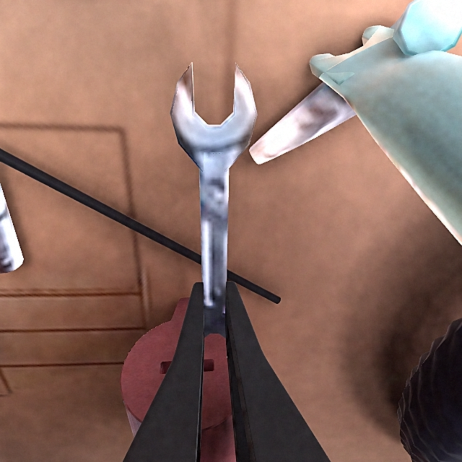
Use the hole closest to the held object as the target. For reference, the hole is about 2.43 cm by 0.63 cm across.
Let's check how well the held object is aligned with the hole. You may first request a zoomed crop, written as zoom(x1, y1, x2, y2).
zoom(120, 210, 330, 420)
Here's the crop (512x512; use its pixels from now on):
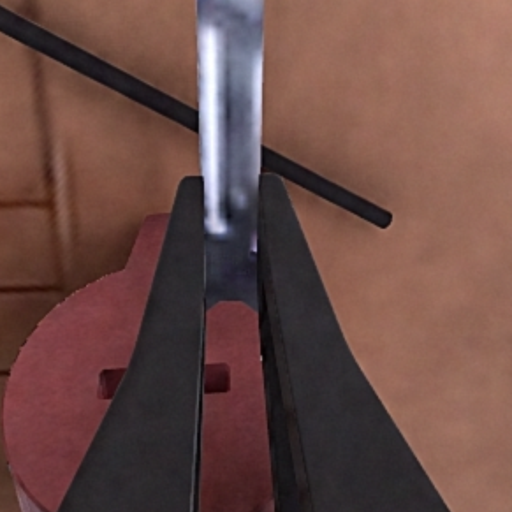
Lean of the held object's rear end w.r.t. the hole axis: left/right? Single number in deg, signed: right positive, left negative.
1
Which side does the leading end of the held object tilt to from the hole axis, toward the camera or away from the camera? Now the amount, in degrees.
Toward, 3 degrees
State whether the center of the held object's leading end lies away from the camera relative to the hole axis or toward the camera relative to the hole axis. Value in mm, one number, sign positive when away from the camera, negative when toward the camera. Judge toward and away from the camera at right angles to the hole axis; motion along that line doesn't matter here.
-4
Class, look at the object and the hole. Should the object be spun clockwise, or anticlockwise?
anticlockwise
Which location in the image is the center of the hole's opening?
[164, 380]
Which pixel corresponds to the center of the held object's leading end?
[230, 353]
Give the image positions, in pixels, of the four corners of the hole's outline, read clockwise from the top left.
[99, 369], [229, 362], [230, 392], [96, 399]
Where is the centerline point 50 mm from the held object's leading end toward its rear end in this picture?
[230, 123]
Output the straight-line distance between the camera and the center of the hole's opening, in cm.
16.8 cm
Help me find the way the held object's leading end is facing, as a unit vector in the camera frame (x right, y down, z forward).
[-0.02, 0.86, 0.52]
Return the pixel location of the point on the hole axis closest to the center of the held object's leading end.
[160, 341]
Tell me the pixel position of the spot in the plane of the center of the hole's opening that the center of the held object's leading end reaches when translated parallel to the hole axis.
[231, 392]
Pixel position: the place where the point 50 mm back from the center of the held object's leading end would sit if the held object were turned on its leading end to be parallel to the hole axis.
[226, 132]
